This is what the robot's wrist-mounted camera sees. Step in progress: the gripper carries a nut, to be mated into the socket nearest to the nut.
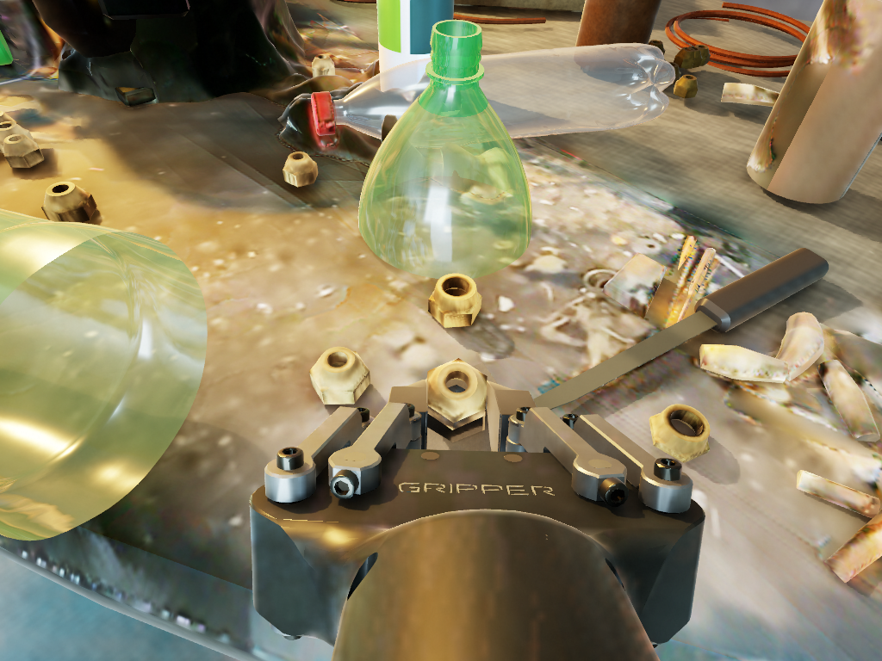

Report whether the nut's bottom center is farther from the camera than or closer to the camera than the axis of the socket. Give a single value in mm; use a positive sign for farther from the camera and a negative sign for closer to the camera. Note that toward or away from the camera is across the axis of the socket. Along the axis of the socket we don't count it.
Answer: 3
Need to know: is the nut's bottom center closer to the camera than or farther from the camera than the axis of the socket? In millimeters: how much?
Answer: farther, 3 mm
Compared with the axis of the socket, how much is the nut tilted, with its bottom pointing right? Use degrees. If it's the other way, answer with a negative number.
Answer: -1
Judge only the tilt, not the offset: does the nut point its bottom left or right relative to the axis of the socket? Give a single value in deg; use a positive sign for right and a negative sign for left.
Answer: -1
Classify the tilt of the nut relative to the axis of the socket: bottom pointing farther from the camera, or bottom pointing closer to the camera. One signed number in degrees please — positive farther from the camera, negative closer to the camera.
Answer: 16
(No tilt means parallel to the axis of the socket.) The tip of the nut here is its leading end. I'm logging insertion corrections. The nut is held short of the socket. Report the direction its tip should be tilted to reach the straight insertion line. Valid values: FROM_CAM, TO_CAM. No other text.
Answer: TO_CAM
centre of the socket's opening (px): (454, 412)
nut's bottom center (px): (454, 398)
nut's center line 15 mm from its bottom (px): (456, 384)
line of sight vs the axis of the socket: 35°
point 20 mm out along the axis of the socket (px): (457, 382)
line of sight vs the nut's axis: 21°
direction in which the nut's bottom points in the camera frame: [-0.03, 0.46, 0.89]
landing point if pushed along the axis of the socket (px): (454, 406)
